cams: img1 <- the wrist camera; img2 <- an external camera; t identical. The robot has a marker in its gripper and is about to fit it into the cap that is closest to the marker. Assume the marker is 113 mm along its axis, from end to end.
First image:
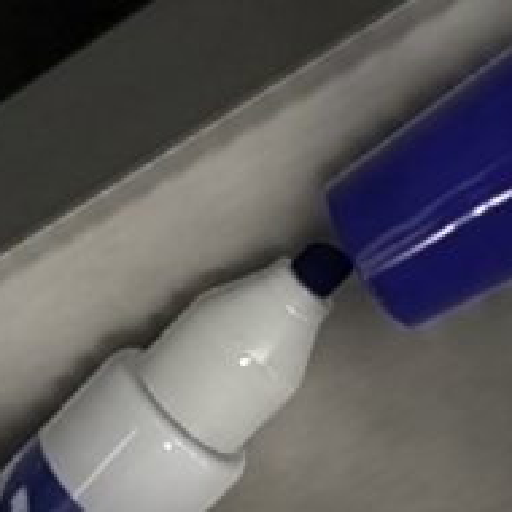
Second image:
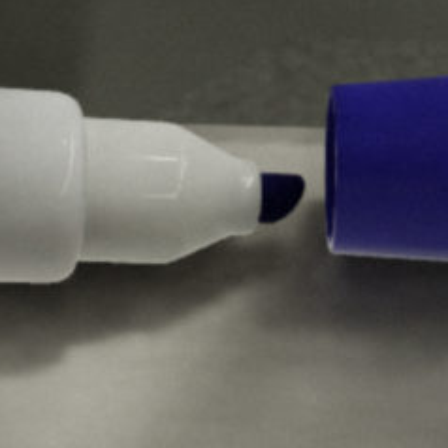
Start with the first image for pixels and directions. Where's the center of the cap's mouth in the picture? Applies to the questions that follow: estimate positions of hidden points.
(372, 256)
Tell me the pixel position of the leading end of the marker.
(344, 249)
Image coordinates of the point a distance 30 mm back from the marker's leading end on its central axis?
(131, 466)
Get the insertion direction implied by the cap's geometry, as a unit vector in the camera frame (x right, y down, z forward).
[0.78, -0.47, -0.42]
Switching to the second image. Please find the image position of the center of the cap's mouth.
(330, 169)
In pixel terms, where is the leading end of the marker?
(302, 190)
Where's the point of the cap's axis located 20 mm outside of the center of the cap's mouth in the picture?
(114, 171)
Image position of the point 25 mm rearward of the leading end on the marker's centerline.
(37, 177)
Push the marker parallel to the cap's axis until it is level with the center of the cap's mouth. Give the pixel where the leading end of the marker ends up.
(328, 190)
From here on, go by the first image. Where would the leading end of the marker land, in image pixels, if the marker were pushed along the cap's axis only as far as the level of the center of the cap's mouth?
(367, 236)
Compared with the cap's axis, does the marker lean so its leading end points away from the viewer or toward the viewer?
away
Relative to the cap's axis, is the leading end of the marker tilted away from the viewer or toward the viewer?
away
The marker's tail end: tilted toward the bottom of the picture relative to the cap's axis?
yes
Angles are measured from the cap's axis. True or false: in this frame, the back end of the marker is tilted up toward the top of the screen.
False
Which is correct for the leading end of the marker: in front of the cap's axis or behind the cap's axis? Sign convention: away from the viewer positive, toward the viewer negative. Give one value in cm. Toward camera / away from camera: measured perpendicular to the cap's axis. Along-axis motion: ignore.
+0.2
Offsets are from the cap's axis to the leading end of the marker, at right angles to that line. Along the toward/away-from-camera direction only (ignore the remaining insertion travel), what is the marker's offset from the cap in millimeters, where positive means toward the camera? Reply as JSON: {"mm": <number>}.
{"mm": -2}
